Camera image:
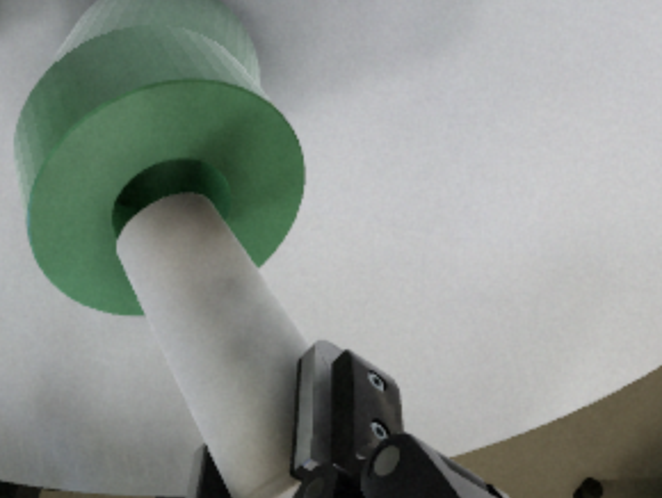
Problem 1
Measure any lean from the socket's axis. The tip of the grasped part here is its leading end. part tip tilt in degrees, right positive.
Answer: -4.7
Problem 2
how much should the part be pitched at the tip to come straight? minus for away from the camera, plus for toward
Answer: -17.2°
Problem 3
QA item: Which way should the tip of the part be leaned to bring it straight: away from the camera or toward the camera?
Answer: The tip should be leaned 17.2° away from the camera.
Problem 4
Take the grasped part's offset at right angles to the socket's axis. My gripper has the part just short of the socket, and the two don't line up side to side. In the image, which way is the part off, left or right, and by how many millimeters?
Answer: Left, 3.8 mm
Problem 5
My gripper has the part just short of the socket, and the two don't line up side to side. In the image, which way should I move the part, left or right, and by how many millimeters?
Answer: Right, 3.8 mm
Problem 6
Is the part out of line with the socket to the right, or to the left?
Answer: left
